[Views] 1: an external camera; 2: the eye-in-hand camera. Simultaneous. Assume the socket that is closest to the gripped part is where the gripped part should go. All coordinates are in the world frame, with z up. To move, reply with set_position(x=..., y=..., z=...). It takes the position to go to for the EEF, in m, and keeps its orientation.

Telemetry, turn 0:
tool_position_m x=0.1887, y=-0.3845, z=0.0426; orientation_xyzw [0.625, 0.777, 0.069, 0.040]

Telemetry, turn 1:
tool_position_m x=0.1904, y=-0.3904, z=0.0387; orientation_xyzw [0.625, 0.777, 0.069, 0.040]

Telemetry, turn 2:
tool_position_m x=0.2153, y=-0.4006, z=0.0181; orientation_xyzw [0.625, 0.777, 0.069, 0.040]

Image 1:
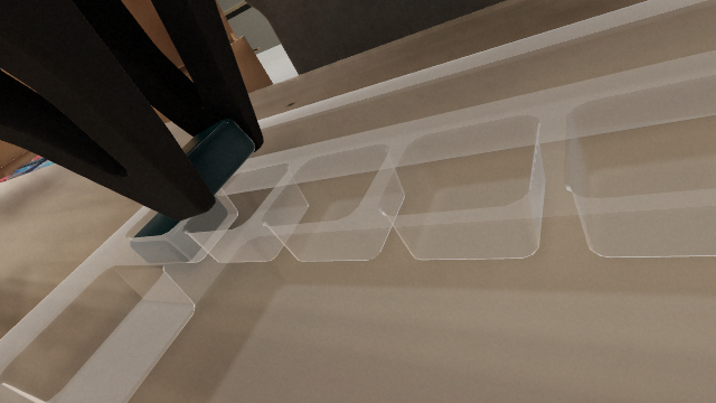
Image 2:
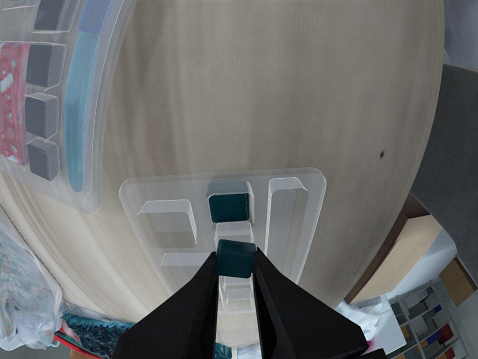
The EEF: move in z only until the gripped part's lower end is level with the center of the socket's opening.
set_position(x=0.2153, y=-0.4006, z=0.0130)
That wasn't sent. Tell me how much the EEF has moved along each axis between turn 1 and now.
x=0.0249, y=-0.0102, z=-0.0206
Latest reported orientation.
[0.625, 0.777, 0.069, 0.040]
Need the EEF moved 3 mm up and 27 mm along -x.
set_position(x=0.1883, y=-0.4006, z=0.0211)
